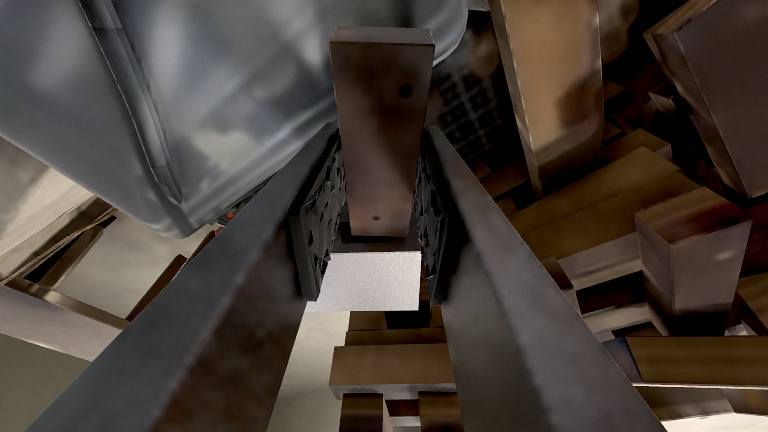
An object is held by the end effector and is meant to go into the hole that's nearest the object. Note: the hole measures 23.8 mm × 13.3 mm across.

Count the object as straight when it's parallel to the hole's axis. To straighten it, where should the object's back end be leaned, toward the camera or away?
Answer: It should be leaned away from the camera.
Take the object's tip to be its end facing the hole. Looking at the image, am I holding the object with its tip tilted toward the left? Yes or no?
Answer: Yes
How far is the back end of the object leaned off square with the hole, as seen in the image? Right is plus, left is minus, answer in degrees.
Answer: 3°
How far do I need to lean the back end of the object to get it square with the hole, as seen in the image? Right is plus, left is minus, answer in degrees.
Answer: -3°
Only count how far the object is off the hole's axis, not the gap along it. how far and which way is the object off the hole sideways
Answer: 7.5 mm right
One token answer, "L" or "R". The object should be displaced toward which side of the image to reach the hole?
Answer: L
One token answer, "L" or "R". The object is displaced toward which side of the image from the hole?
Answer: R
